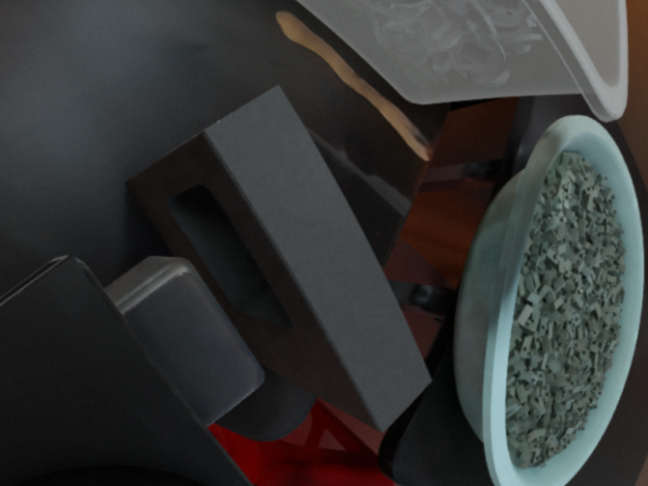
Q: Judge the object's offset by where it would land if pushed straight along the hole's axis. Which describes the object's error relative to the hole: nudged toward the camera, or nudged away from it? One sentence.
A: It's nudged away from the camera.
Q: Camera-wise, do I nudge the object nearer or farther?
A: nearer
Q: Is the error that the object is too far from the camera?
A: Yes
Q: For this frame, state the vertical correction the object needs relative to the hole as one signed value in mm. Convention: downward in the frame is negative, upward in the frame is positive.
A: +11.6 mm
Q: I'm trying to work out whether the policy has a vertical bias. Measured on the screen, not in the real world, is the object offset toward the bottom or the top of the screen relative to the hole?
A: Bottom
